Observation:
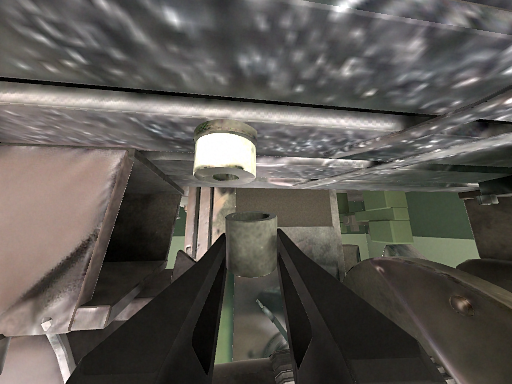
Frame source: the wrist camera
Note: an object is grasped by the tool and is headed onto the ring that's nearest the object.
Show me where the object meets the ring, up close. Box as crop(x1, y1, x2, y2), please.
crop(170, 150, 340, 320)
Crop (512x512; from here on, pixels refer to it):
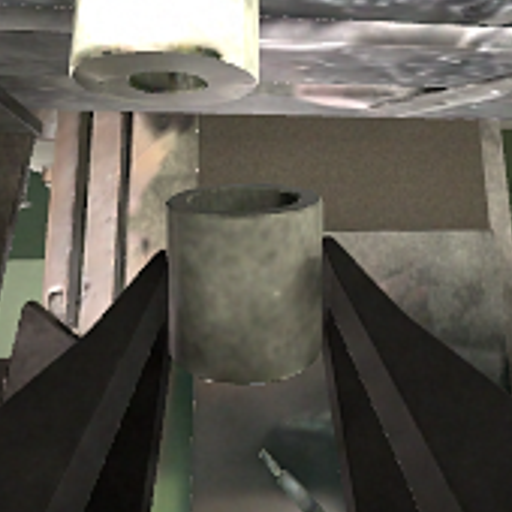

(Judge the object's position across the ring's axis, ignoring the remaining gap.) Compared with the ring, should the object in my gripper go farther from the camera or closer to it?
It should go closer to the camera.

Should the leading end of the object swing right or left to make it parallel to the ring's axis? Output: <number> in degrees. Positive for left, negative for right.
-2

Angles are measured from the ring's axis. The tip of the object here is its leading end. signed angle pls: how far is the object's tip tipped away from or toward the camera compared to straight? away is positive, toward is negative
-16°

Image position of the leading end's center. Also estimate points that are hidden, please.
(244,197)

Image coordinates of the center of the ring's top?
(167,83)

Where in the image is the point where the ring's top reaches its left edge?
(71,81)

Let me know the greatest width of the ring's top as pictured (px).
191

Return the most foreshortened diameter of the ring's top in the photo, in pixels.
56

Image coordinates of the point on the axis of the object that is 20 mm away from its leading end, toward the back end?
(245,285)

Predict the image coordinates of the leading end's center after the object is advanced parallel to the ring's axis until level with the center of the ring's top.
(244,90)

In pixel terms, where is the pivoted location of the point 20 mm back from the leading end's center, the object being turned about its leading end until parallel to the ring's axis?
(244,292)
